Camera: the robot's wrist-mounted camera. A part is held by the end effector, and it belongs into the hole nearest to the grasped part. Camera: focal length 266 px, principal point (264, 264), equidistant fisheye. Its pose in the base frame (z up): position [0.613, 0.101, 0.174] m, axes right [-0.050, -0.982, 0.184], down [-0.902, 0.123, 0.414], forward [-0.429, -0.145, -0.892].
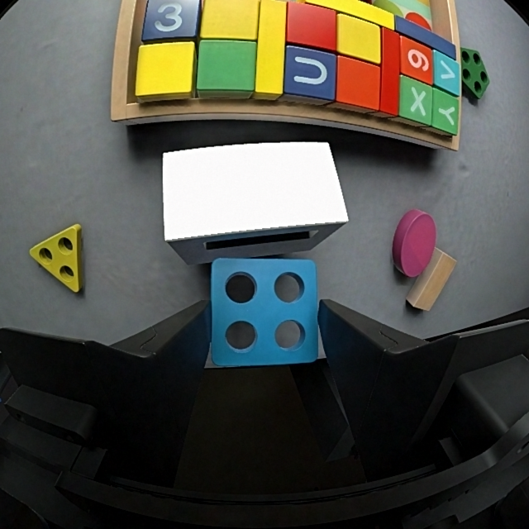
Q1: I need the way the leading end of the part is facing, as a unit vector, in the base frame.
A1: [0.81, -0.14, -0.57]
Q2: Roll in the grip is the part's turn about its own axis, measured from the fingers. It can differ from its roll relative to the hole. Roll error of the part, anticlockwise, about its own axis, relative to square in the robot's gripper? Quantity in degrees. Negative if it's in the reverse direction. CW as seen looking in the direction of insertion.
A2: -6.4
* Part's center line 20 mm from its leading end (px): (264, 307)
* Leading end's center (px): (263, 260)
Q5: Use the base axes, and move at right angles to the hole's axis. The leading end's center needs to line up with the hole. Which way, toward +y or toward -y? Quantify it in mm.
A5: 0.1 mm -y
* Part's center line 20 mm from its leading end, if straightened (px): (270, 306)
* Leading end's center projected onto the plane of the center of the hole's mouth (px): (260, 240)
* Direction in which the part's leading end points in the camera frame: [-0.01, -0.98, 0.18]
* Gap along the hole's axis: 9.1 mm
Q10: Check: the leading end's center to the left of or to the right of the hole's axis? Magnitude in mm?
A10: 0.2 mm left
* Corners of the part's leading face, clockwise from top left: (212, 257), (315, 259), (309, 262), (214, 261)
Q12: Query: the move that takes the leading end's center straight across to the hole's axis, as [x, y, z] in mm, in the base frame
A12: [0.1, -0.1, 0.2]
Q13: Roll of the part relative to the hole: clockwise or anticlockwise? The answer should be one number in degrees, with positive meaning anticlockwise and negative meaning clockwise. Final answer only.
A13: -0.1
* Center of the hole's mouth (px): (261, 239)
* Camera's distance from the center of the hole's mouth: 11.6 cm
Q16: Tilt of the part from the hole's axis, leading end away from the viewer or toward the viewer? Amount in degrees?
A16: 1.6 degrees away
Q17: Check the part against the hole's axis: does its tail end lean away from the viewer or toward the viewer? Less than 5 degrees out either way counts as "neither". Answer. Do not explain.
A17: neither
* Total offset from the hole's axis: 0.3 mm
